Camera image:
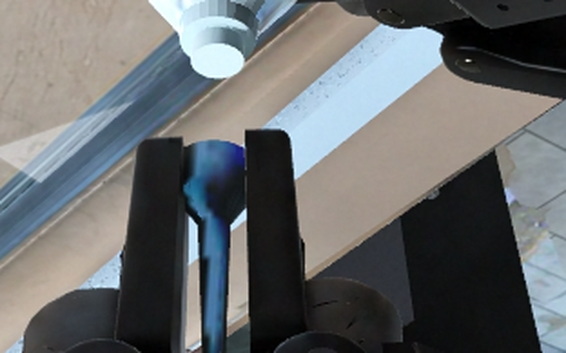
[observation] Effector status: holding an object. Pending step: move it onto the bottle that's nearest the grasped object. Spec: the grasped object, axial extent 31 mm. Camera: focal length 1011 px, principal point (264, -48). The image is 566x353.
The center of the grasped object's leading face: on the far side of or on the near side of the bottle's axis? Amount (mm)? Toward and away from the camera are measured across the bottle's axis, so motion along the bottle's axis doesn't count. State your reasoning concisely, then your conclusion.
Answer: Leading end at (214, 165), bottle at (217, 61)
Gap along the axis ≈ 22.4 mm
Pushed straight on, it lands at (216, 53)
Its miss has a component of 7.6 px to the near side
Scale that way ≈ 3.92 px/mm
Offset = 7.6 / 3.92 = 1.9 mm
Final answer: Near side, 1.9 mm
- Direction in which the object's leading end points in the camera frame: [-0.02, -0.70, 0.72]
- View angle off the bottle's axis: 49°
